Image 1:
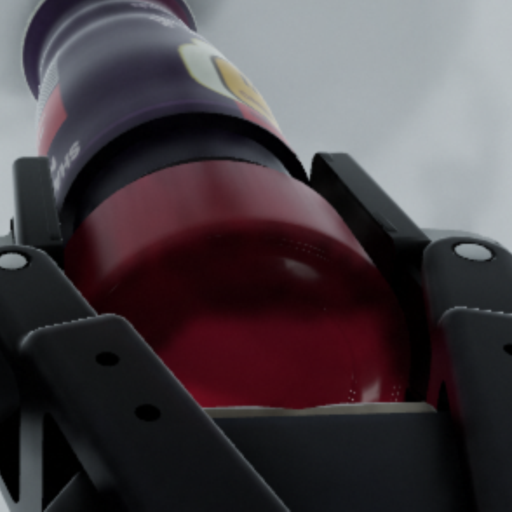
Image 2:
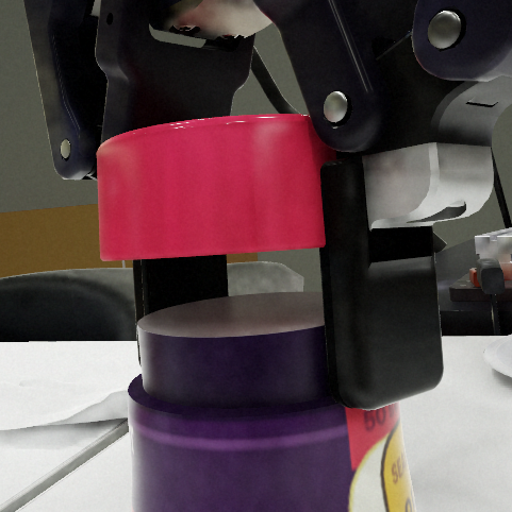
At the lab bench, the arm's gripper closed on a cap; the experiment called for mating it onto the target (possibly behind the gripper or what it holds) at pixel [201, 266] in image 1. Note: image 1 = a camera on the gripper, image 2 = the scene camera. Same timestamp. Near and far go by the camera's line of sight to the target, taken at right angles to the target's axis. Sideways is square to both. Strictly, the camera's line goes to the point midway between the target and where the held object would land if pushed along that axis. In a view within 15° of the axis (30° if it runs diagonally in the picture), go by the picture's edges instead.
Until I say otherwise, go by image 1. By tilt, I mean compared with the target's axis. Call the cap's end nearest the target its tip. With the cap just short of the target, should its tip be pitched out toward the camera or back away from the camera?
Out toward the camera

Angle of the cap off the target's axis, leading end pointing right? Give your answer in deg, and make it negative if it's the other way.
0.5
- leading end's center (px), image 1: x=205, y=304
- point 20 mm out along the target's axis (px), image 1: x=233, y=339
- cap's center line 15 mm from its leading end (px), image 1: x=227, y=360
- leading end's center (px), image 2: x=240, y=251
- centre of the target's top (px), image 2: x=253, y=310
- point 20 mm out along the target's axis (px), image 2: x=243, y=201
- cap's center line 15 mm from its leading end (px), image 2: x=234, y=169
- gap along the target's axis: 11 mm
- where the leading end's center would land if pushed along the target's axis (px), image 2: x=245, y=310
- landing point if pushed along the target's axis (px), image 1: x=190, y=267

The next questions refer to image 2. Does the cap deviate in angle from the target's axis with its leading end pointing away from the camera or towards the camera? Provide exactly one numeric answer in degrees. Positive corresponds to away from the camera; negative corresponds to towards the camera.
-4.1

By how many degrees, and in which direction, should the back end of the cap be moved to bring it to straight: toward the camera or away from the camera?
4.1°, toward the camera
